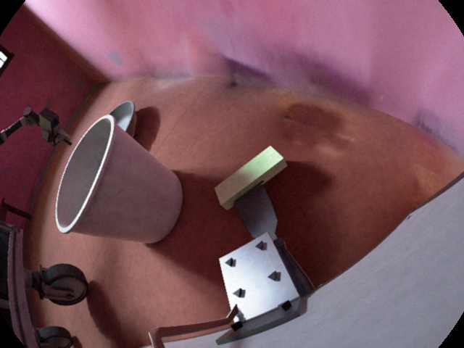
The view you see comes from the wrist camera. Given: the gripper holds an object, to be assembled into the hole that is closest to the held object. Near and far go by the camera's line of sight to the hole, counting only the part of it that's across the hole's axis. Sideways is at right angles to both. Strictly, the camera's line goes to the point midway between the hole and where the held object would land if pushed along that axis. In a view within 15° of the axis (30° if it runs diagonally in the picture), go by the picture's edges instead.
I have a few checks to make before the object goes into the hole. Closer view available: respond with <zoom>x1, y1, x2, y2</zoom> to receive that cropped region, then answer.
<zoom>190, 150, 290, 250</zoom>
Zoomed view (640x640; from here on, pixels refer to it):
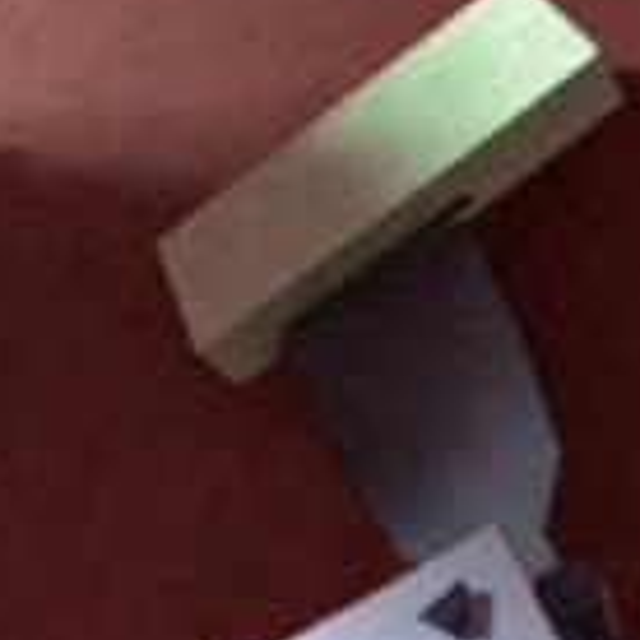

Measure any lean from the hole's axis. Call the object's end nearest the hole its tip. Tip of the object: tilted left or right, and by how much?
Right by 1.6°

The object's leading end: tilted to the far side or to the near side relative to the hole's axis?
far side

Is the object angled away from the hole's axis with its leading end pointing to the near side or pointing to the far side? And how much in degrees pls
far side, 5.4°

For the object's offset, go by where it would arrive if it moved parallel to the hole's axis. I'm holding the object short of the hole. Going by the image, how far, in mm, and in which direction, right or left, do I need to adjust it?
3 mm, right

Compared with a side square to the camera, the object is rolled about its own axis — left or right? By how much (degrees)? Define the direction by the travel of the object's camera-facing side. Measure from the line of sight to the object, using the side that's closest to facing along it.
left, 9.9°

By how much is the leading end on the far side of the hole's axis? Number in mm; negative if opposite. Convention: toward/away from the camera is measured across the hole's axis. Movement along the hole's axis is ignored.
-2

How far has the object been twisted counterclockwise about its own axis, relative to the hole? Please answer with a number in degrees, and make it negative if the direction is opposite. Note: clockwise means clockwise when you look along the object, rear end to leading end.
-1.3
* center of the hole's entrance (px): [375, 267]
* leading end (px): [368, 284]
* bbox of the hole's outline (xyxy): [273, 189, 476, 342]
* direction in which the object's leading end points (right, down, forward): [-0.23, -0.49, 0.84]
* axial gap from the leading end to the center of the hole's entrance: 5 mm
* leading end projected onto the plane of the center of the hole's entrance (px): [360, 270]
